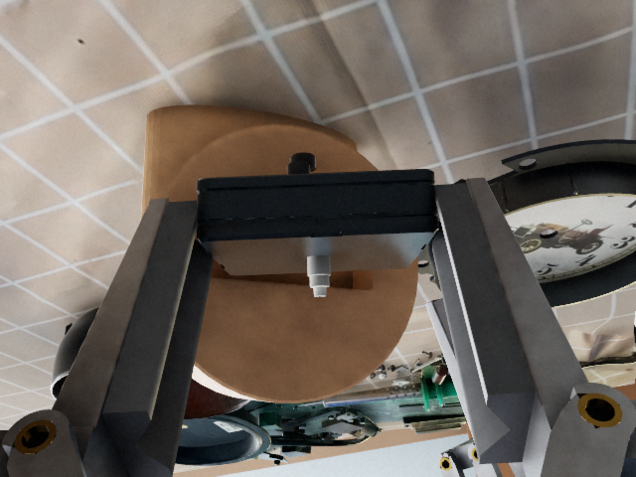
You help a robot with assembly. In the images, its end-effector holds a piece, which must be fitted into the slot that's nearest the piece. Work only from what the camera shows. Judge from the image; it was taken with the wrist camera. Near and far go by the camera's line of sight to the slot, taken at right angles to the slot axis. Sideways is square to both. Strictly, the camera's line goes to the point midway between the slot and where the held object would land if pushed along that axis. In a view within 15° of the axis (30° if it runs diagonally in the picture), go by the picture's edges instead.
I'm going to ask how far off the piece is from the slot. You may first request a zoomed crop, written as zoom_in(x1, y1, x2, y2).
zoom_in(190, 40, 570, 420)
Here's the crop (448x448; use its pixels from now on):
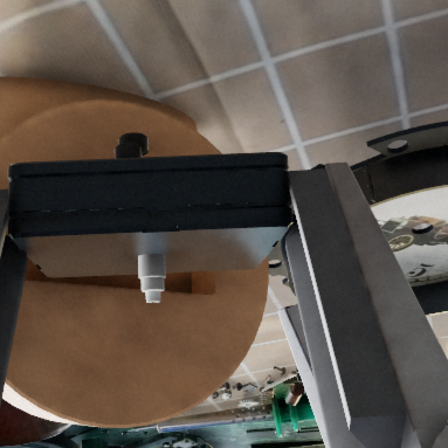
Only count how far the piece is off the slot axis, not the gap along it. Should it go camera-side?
Yes.
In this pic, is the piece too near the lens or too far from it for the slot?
Too far
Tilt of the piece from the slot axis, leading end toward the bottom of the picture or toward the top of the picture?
Down
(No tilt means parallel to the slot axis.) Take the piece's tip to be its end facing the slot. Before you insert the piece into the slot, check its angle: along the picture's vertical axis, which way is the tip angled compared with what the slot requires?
Down
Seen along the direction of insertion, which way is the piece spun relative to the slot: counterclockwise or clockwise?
It's spun counterclockwise.
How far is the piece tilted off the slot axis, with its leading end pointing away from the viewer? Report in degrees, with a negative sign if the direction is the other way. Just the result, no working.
17.2
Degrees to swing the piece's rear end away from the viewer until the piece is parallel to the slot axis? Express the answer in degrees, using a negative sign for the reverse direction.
17.2
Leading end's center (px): x=150, y=246
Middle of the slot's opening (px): x=121, y=256
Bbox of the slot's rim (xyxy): [15, 215, 216, 295]
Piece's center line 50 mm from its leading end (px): x=149, y=200
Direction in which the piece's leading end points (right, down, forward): [0.00, 0.20, 0.98]
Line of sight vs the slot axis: 20.0°
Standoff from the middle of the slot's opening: 17.6 mm
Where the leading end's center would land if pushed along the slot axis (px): x=130, y=257
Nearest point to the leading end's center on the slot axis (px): x=140, y=245
